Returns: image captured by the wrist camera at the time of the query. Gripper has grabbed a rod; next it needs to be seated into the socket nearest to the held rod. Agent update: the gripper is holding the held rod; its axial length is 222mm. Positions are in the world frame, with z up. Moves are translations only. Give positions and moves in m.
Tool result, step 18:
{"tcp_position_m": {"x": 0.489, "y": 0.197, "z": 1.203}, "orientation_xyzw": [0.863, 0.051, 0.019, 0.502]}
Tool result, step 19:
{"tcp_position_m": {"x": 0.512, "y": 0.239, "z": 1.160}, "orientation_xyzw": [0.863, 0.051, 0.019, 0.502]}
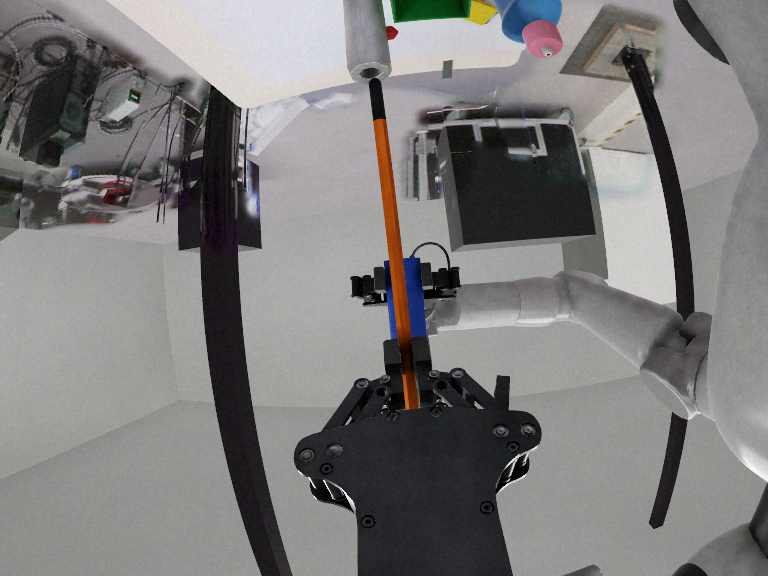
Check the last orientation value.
[0.863, 0.051, 0.019, 0.502]
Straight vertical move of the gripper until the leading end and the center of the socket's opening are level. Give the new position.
{"x": 0.512, "y": 0.239, "z": 1.157}
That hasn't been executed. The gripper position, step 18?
{"x": 0.489, "y": 0.197, "z": 1.203}
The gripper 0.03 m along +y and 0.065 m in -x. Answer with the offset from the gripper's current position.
{"x": -0.065, "y": 0.030, "z": 0.000}
